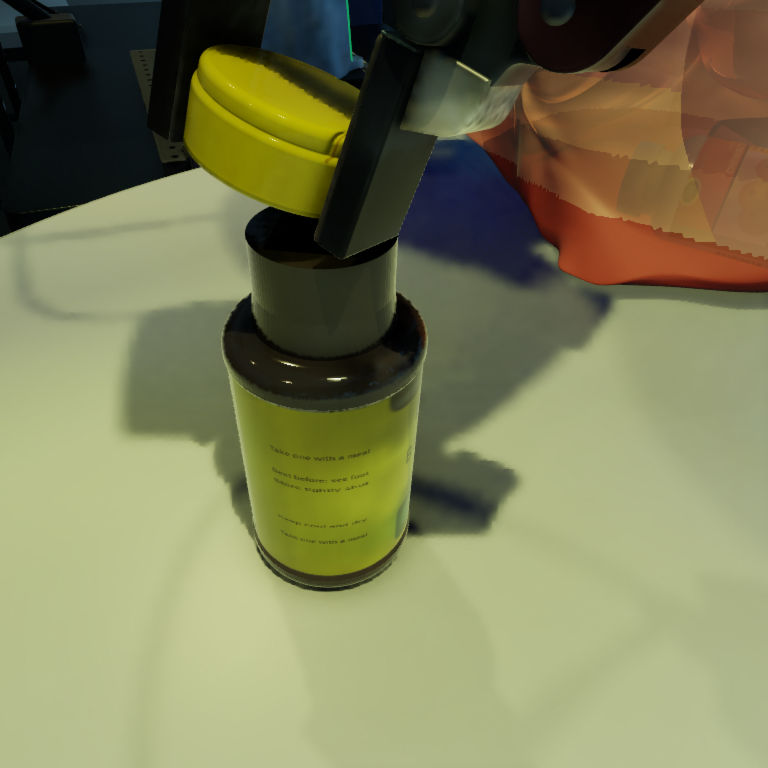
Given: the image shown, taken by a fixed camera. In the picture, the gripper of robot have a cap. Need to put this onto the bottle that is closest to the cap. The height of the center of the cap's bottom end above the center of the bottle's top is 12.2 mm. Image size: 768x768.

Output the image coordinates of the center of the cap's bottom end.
[283, 166]
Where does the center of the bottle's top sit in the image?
[322, 228]
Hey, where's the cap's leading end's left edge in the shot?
[183, 133]
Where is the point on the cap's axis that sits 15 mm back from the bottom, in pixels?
[305, 94]
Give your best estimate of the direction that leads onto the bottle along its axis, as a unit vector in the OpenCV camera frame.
[-0.03, 0.75, 0.66]
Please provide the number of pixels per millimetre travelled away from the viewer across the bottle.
2.2
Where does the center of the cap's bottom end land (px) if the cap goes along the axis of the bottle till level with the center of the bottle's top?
[288, 221]
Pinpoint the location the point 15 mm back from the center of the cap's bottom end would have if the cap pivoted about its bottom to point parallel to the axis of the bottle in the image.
[277, 89]
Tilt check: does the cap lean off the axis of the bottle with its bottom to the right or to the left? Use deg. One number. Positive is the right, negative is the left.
-21
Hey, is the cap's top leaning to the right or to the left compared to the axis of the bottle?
right
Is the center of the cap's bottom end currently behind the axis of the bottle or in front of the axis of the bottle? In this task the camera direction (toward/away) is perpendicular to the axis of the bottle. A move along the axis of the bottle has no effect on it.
behind
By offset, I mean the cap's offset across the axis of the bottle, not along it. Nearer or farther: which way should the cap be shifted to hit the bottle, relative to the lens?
Nearer
